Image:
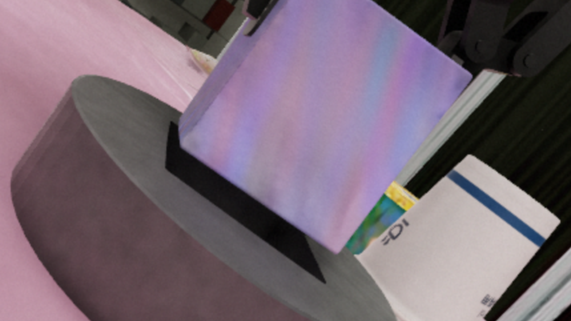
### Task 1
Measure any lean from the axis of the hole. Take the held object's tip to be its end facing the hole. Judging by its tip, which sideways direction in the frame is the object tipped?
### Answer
Right

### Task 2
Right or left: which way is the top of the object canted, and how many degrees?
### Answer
Left, 2.8 degrees

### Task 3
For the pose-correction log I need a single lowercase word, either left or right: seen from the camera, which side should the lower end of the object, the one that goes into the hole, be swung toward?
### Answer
left

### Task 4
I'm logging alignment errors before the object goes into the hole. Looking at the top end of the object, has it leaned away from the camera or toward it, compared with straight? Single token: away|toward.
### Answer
away

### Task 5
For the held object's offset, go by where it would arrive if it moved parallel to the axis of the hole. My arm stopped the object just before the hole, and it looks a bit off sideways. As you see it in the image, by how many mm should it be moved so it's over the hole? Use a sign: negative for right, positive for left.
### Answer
-0.8 mm

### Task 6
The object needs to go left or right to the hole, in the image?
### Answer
Right

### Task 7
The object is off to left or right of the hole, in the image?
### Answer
Left
